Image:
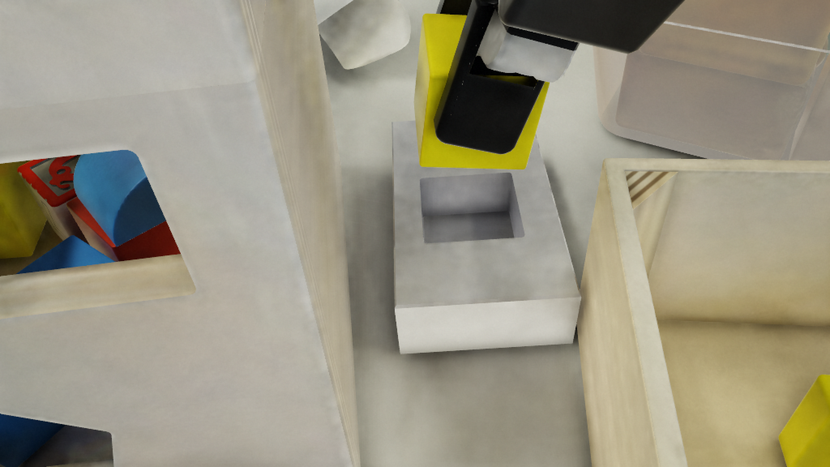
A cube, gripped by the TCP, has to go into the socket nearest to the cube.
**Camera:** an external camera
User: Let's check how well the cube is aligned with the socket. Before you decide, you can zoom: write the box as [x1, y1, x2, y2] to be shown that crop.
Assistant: [330, 60, 580, 310]
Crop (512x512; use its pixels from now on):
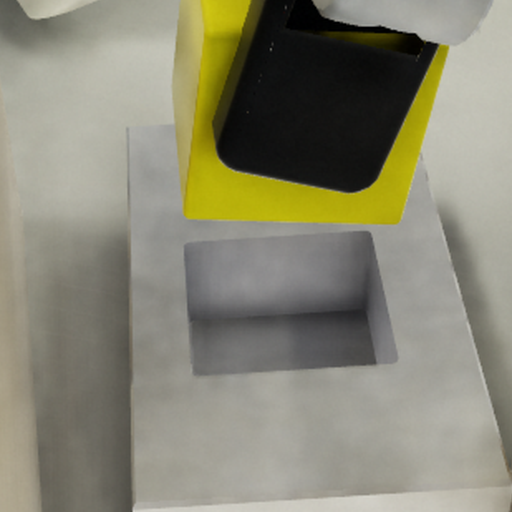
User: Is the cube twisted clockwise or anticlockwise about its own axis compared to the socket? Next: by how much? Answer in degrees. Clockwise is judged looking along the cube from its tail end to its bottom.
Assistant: 1.3 deg anticlockwise
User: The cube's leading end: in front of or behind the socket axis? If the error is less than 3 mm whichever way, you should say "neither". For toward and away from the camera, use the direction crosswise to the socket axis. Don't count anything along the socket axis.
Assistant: neither
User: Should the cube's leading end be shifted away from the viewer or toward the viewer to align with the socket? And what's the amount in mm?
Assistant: 1.9 mm away
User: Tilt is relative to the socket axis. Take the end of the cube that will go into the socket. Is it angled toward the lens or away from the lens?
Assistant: Away from the lens
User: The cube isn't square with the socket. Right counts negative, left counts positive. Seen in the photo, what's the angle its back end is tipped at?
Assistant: -8.3°
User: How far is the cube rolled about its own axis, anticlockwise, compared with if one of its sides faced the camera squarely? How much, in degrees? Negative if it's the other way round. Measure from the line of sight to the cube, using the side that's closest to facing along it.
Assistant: 12.9
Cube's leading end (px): (280, 154)
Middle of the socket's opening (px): (285, 299)
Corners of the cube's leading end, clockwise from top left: (170, 87), (367, 94), (401, 228), (182, 222)
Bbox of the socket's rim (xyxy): [183, 230, 399, 376]
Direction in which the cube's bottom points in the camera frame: [-0.09, 0.68, 0.73]
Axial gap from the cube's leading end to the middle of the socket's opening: 29.8 mm
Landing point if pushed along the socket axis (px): (280, 307)
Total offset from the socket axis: 2.1 mm
